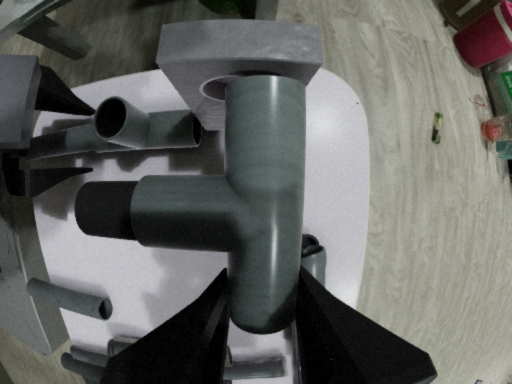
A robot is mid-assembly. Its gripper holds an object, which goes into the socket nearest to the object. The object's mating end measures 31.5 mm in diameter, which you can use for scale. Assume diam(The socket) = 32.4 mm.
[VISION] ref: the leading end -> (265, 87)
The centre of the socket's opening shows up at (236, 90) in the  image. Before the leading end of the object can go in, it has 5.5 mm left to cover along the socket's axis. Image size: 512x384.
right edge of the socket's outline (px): (271, 91)
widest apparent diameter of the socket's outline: 69 px
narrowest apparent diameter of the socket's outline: 25 px
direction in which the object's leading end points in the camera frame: [0.01, -0.99, -0.17]
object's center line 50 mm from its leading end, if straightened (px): (264, 214)
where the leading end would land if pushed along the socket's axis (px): (265, 75)
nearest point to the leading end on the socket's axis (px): (236, 101)
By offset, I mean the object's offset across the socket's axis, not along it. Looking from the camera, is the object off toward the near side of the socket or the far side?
Near side
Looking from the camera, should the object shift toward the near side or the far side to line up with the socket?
Far side
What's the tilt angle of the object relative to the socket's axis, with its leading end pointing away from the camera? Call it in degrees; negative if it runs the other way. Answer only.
-7
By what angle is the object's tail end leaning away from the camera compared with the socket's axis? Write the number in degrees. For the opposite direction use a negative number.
7
